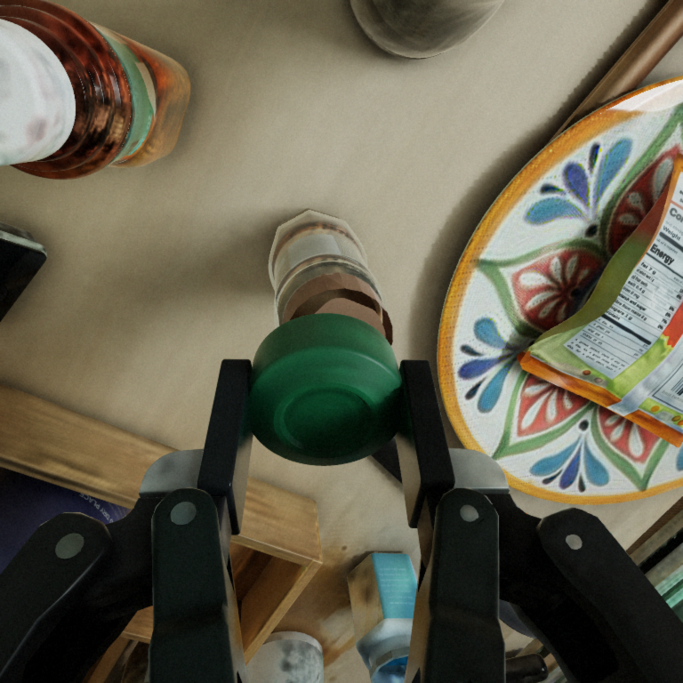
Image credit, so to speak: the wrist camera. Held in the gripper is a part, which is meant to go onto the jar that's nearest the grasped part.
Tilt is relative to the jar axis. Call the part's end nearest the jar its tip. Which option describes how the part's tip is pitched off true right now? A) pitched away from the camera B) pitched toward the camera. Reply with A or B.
B
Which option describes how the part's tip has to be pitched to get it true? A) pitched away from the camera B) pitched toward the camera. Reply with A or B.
A
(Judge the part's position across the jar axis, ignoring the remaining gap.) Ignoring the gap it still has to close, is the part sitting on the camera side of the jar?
Yes
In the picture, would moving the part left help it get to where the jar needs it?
No
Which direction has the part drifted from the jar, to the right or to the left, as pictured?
It has drifted to the left.
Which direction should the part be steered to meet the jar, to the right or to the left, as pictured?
It should be steered to the right.
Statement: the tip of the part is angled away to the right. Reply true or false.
true
